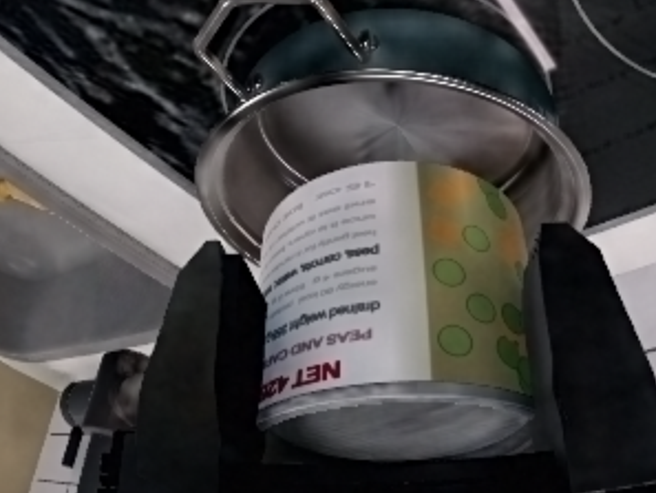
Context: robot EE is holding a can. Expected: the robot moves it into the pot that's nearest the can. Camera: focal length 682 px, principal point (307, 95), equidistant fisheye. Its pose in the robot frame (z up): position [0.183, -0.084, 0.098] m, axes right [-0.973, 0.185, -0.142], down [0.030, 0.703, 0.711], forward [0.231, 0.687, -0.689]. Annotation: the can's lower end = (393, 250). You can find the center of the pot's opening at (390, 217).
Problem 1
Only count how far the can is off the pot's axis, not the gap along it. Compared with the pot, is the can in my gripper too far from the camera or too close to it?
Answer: It's too far from the camera.
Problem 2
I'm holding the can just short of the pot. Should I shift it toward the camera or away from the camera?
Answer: I should shift it toward the camera.
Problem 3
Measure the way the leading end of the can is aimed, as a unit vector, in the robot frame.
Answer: [0.11, 0.07, -0.99]
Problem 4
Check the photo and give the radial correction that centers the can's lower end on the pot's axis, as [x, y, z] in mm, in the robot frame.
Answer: [0.8, -5.0, 0.0]
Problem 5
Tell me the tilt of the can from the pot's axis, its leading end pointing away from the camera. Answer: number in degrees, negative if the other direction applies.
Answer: 5
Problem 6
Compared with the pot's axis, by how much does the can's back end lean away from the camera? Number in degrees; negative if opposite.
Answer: -5
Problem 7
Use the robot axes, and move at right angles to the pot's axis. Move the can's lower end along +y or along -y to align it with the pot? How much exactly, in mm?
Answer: -y, 5 mm
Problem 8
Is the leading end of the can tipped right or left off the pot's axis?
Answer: Left
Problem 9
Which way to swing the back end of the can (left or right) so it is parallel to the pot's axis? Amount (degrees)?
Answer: Left, 5 degrees
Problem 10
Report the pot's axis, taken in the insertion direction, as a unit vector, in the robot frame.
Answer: [0.00, 0.00, -1.00]
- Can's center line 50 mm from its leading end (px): (398, 438)
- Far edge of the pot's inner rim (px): (383, 302)
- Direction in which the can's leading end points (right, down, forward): [0.05, -0.65, 0.76]
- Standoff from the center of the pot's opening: 7 mm
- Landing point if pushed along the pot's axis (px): (395, 228)
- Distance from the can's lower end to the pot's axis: 5 mm
